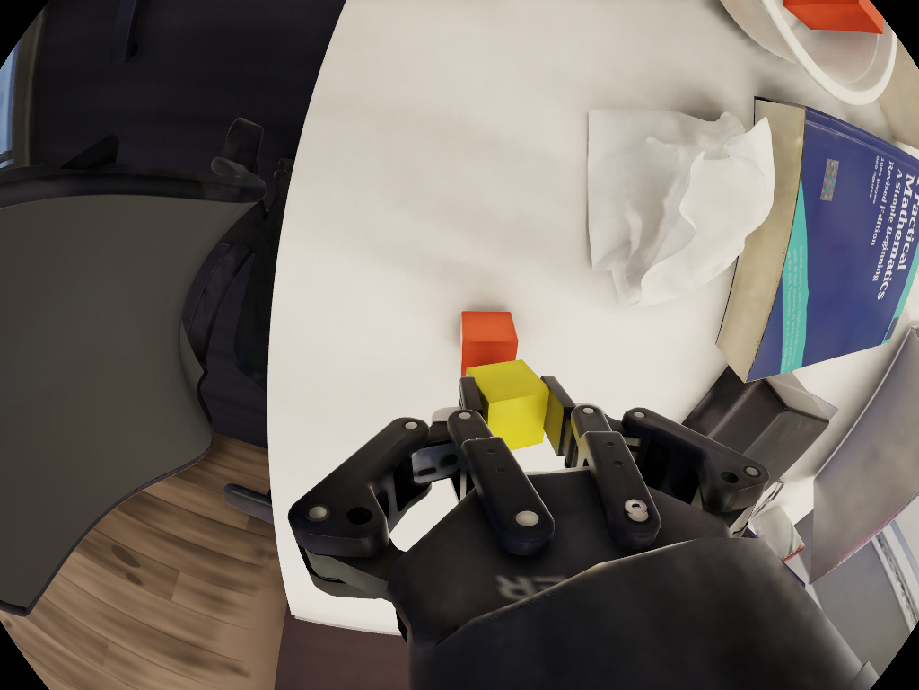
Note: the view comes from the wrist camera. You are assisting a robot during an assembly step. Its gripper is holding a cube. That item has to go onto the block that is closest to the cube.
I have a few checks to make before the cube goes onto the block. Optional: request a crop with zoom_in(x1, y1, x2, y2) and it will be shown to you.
zoom_in(410, 300, 560, 450)
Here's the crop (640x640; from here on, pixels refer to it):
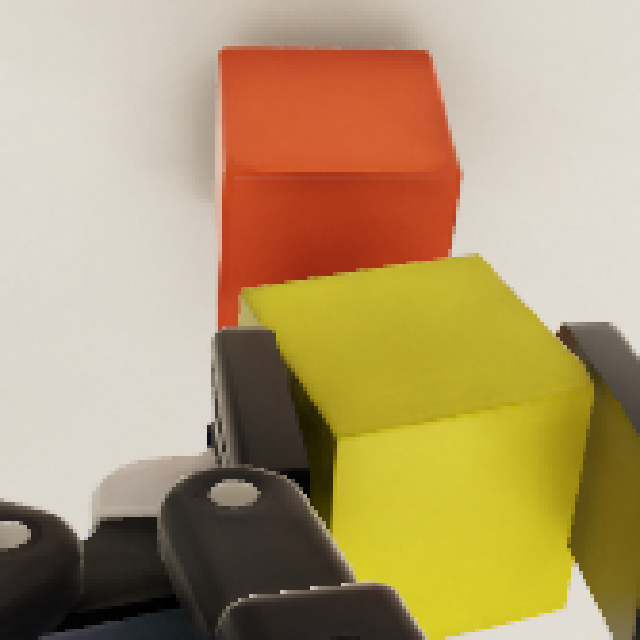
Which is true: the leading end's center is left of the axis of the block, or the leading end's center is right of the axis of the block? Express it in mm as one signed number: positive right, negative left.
0
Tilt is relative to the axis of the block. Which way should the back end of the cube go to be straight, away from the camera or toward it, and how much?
Away from the camera, 7 degrees.
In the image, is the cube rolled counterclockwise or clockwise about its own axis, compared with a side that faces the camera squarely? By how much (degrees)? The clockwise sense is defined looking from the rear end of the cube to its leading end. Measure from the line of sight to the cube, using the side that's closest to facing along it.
clockwise, 31 degrees
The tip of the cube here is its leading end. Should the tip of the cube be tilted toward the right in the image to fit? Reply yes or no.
yes
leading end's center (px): (355, 381)
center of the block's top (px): (337, 266)
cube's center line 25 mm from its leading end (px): (442, 505)
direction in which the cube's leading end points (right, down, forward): [-0.29, -0.43, 0.86]
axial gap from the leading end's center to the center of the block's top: 21 mm
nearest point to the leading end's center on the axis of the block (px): (354, 380)
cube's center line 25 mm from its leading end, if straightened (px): (379, 541)
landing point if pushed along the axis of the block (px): (338, 267)
